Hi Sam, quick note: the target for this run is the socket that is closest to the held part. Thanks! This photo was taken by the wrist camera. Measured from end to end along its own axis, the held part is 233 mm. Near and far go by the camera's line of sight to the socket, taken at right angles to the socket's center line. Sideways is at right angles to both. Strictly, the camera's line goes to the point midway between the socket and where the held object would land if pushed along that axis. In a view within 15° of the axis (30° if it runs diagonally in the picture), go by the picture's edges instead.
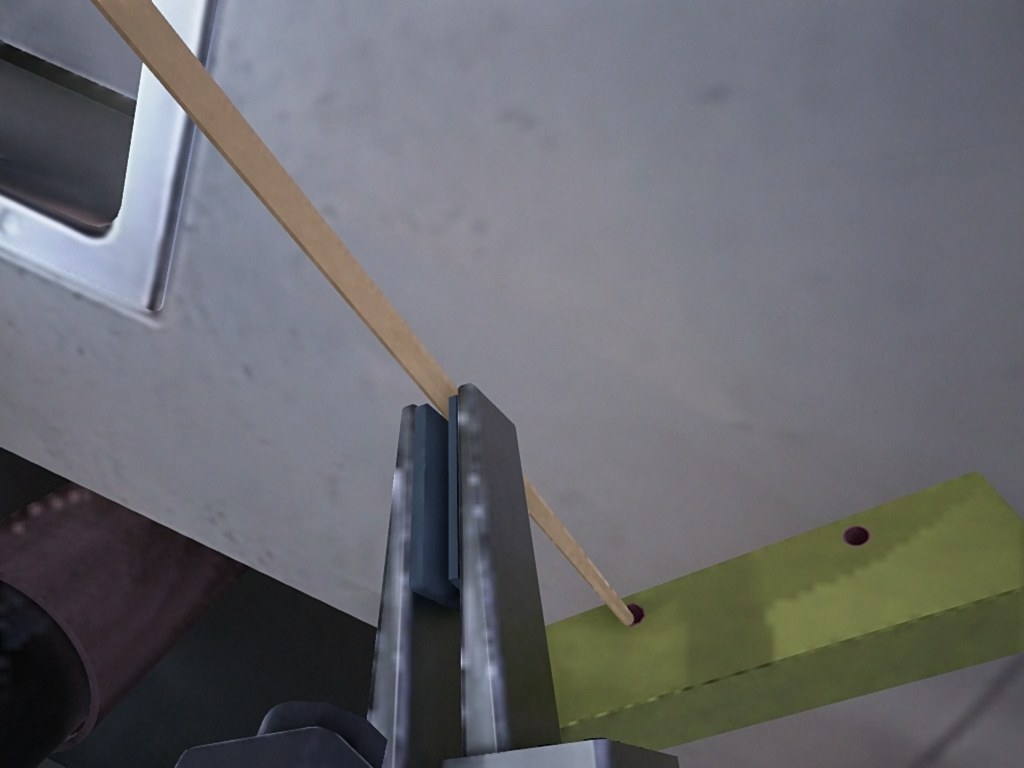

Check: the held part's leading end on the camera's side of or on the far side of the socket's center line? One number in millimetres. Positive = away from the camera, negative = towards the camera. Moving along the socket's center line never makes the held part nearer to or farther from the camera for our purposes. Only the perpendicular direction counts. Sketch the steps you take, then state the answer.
Leading end at (627, 617), socket at (634, 613)
Gap along the axis ≈ 1.4 mm
Pushed straight in, it lands at (629, 620)
Its miss has a component of 1.8 px towards the camera
Scale that way ≈ 2.34 px/mm
Offset = 1.8 / 2.34 = 0.8 mm
Answer: -0.8
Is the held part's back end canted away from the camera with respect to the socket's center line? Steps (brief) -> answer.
Leading end at (627, 617)
50 mm back along its center line: (566, 543)
If it were straight, that would be at (555, 528)
The difference has a component of 16.7 px towards the camera
At about 2.16 px/mm, that's 16.7 / 2.16 = 7.7 mm
Its back end leans asin(7.7 / 50) = 9° that way, so its leading end points away from the camera
Answer: no
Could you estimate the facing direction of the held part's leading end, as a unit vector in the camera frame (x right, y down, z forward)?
[0.47, 0.67, 0.58]
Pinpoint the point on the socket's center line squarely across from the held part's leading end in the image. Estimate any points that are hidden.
(632, 611)
